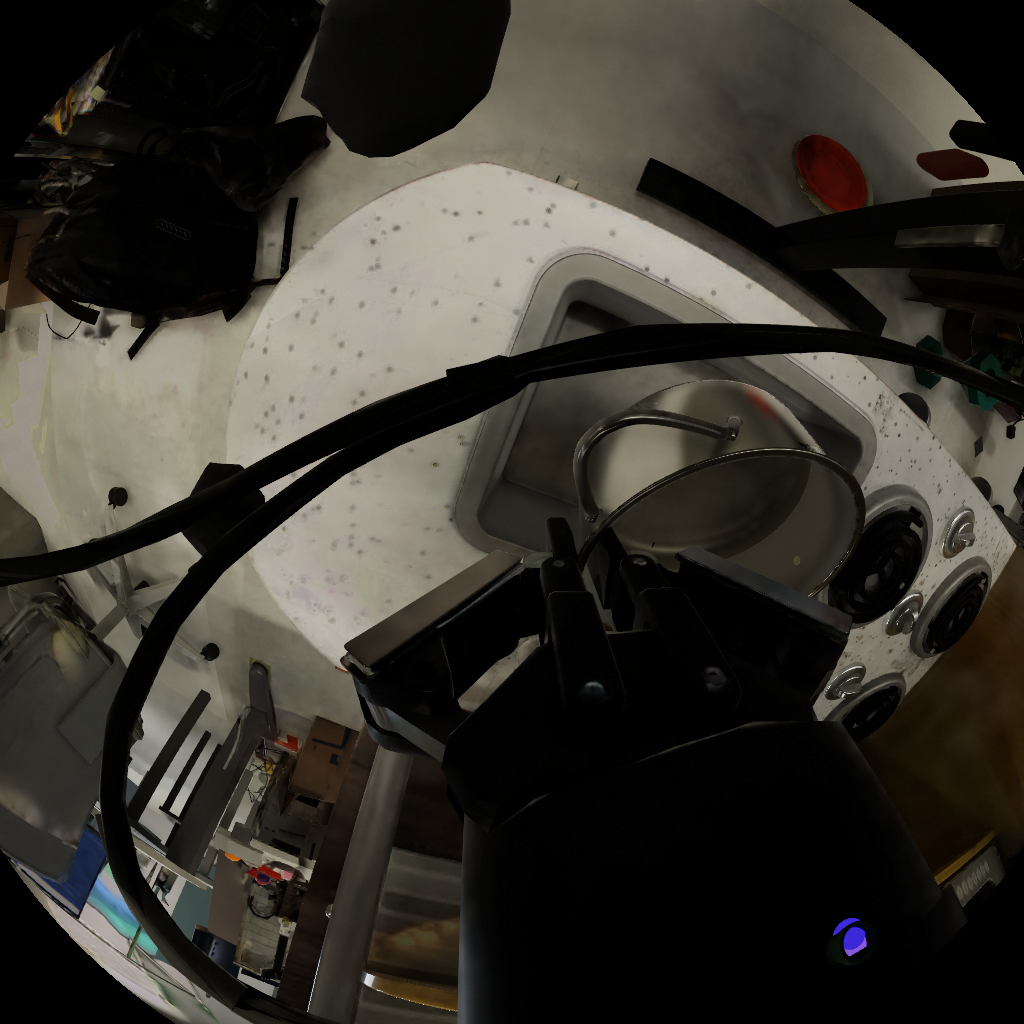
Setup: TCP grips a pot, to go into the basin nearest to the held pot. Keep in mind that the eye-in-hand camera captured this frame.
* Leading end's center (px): (693, 474)
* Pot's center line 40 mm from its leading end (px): (713, 536)
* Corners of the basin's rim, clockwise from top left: (572, 272), (868, 446), (752, 624), (471, 529)
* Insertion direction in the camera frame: [0.06, -0.45, 0.89]
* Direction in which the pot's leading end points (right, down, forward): [0.06, -0.73, 0.68]
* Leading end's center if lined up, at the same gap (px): (714, 509)
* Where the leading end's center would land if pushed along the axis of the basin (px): (673, 452)
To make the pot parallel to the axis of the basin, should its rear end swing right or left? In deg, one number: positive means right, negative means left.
0.4
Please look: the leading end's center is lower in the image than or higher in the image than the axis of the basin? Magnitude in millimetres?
Higher, 18.9 mm
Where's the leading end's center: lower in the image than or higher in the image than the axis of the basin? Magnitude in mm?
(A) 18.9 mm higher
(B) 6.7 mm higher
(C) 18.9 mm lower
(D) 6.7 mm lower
A
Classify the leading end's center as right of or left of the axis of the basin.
Left
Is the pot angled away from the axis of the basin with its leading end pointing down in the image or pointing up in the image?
Up
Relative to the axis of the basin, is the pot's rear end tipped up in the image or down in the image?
Down
